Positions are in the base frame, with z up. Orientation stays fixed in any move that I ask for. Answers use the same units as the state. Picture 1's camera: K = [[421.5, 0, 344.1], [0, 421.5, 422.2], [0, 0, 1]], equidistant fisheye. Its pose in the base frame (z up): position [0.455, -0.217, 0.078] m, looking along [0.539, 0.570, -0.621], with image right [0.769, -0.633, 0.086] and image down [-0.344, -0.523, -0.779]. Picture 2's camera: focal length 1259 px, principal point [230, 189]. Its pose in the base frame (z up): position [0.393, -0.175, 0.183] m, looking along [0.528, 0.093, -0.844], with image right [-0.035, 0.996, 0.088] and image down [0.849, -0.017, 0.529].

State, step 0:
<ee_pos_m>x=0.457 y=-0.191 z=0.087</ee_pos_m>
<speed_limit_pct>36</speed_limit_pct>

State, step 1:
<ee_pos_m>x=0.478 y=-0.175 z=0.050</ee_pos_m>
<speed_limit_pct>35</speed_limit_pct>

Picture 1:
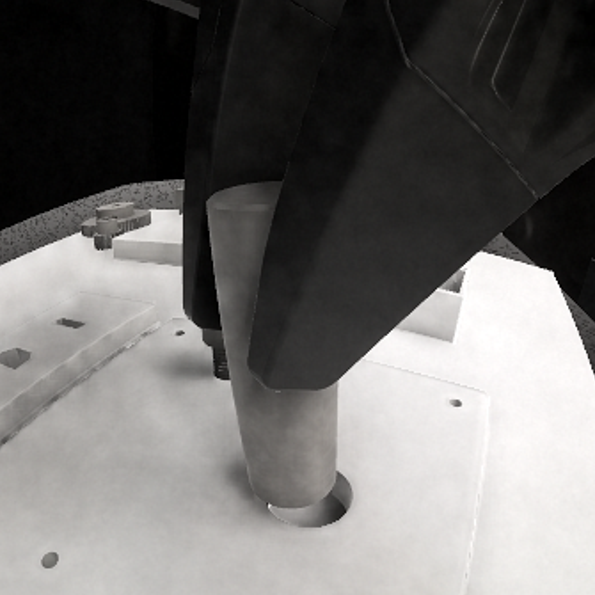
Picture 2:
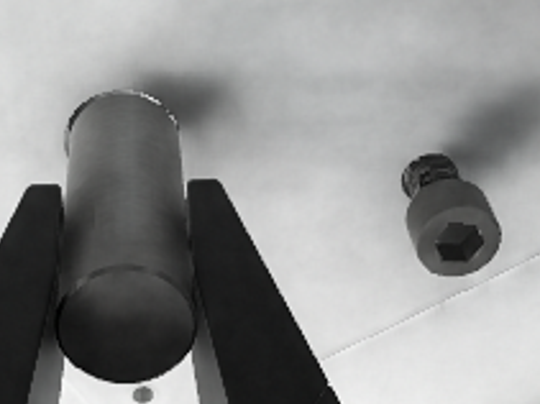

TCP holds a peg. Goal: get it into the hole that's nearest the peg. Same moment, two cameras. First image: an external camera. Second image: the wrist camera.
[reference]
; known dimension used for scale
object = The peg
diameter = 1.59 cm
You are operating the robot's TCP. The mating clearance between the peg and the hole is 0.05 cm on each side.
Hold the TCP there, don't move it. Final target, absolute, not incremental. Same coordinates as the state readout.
x=0.478 y=-0.175 z=0.050
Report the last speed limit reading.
35%
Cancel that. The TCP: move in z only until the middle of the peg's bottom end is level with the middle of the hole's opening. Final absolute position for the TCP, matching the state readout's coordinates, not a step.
x=0.478 y=-0.175 z=0.043
